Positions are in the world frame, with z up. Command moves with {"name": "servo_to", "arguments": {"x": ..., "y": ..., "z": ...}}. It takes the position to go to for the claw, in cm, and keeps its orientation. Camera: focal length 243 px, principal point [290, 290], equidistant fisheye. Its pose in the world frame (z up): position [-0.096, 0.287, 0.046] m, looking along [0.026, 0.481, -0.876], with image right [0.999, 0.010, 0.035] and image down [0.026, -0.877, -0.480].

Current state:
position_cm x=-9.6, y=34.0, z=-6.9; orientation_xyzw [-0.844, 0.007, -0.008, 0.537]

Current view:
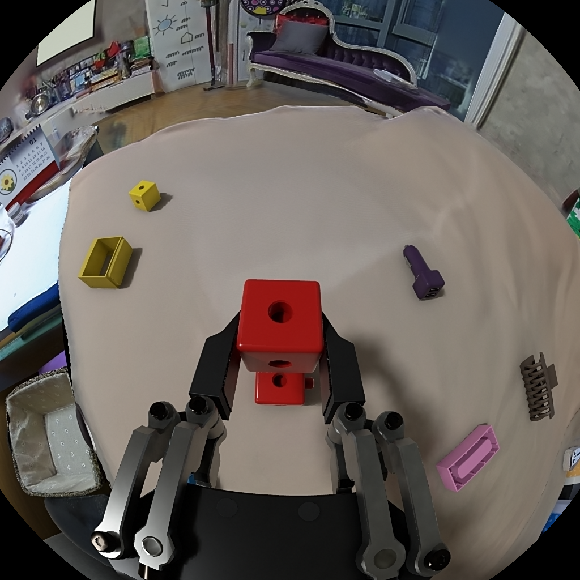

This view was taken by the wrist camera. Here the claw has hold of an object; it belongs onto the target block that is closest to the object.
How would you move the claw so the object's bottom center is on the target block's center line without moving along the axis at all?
{"name": "servo_to", "arguments": {"x": -9.6, "y": 34.3, "z": -6.9}}
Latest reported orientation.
[-0.844, 0.007, -0.008, 0.537]
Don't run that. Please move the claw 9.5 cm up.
{"name": "servo_to", "arguments": {"x": -9.6, "y": 34.0, "z": 2.6}}
